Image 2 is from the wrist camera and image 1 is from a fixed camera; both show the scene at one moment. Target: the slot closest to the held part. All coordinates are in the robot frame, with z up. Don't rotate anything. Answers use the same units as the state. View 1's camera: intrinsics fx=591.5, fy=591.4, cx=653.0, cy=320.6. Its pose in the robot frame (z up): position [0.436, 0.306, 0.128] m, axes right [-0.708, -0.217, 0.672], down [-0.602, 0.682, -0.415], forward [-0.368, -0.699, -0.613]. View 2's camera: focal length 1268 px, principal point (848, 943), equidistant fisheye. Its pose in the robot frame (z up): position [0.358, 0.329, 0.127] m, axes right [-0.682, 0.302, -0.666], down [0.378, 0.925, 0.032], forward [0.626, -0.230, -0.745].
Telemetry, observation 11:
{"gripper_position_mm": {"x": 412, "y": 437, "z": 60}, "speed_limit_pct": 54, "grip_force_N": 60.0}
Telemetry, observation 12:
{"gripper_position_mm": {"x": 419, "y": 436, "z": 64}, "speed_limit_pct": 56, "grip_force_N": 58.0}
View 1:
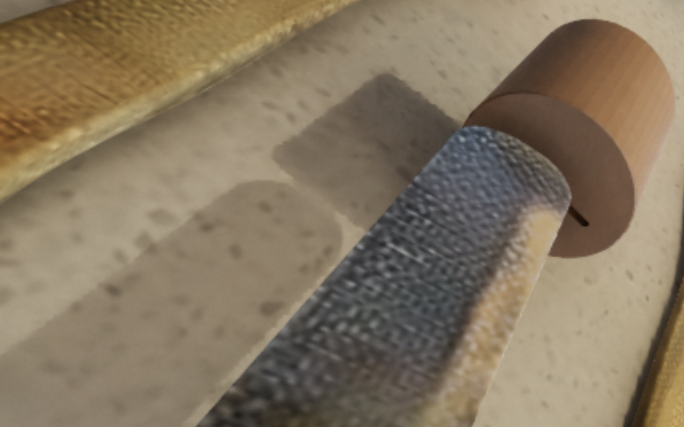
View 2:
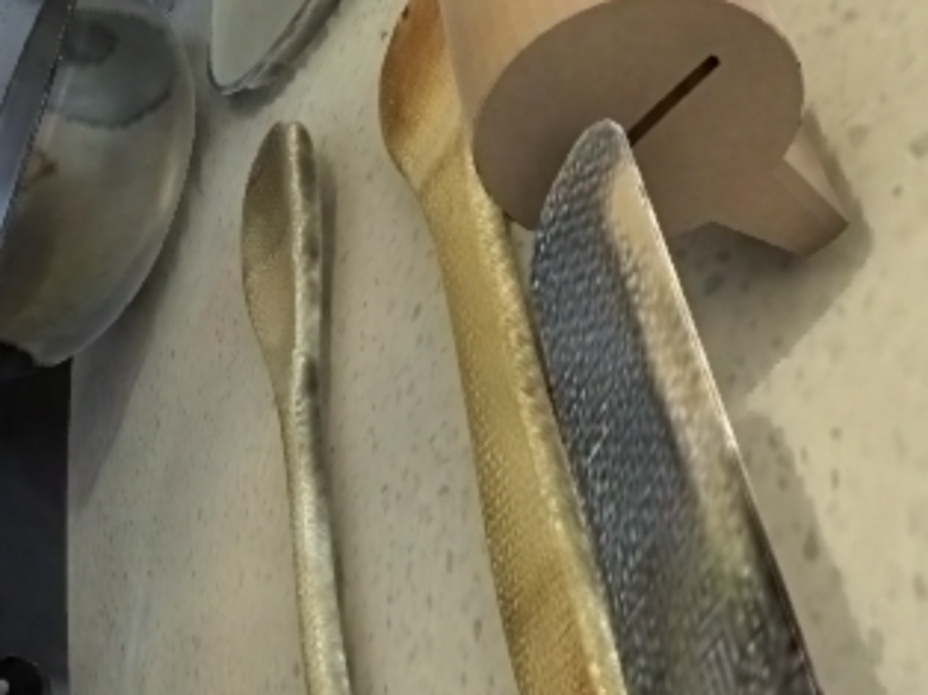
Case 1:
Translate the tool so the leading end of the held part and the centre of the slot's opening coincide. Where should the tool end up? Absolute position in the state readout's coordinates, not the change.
{"x": 410, "y": 433, "z": 57}

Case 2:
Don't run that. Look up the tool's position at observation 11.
{"x": 412, "y": 437, "z": 60}
